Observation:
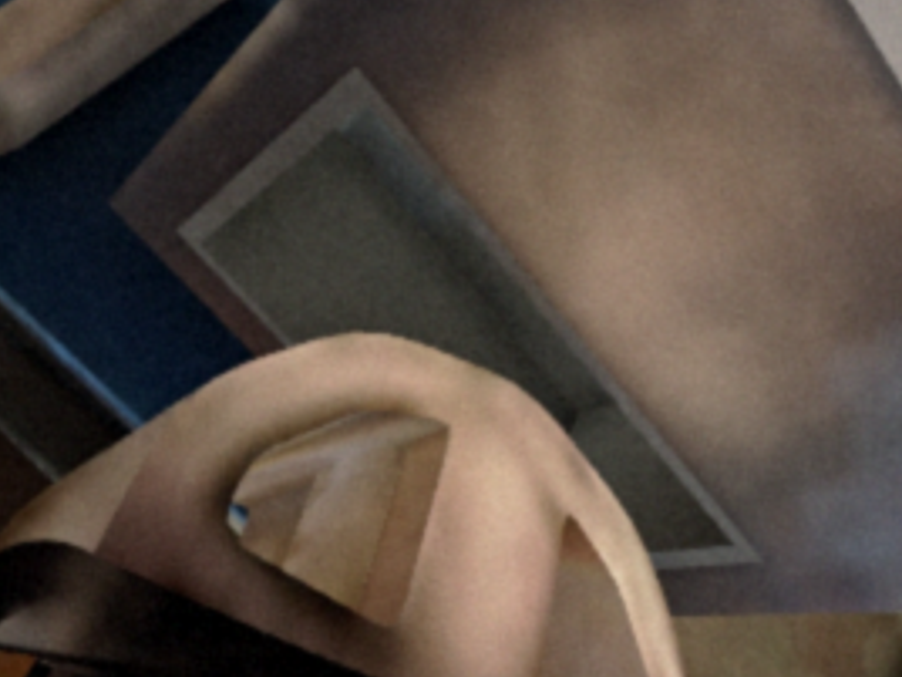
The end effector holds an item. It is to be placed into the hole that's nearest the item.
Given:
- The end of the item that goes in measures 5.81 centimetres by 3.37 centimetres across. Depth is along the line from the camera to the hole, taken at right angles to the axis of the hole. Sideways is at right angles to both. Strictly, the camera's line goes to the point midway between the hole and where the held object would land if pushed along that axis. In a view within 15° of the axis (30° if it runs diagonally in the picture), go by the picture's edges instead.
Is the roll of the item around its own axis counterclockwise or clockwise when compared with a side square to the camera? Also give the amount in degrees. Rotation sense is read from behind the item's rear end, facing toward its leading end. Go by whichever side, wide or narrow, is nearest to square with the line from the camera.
32° clockwise
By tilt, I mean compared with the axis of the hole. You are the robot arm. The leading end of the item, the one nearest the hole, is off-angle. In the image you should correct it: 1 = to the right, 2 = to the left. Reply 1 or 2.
1
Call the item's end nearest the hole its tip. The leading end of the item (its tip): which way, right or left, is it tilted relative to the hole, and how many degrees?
Left, 14°
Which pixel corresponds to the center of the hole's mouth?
[451, 385]
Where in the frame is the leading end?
[413, 441]
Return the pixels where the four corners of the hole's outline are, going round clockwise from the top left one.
[198, 243], [366, 101], [734, 545], [505, 566]
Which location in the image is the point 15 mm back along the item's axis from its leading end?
[374, 570]
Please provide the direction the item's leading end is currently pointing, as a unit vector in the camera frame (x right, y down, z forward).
[0.24, -0.73, 0.64]
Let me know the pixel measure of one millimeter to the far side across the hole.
5.1
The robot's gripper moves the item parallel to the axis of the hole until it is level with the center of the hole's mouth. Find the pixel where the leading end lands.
[451, 382]
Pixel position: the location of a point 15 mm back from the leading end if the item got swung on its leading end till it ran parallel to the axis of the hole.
[340, 553]
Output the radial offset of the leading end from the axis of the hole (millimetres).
1
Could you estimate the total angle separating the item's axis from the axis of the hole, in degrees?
14
